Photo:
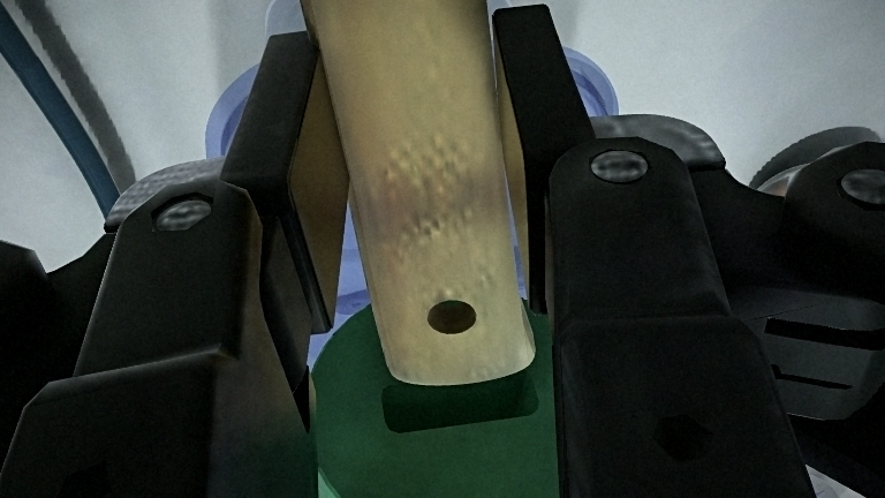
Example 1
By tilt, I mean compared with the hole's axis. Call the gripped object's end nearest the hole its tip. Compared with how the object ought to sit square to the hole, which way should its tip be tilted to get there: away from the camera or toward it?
Away from the camera

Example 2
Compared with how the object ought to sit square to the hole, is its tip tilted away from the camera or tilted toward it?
Toward it

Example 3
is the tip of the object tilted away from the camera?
no

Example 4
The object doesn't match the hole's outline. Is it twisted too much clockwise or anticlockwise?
clockwise

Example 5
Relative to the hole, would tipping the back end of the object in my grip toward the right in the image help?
Yes

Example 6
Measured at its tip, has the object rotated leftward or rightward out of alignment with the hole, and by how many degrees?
Rightward, 12°
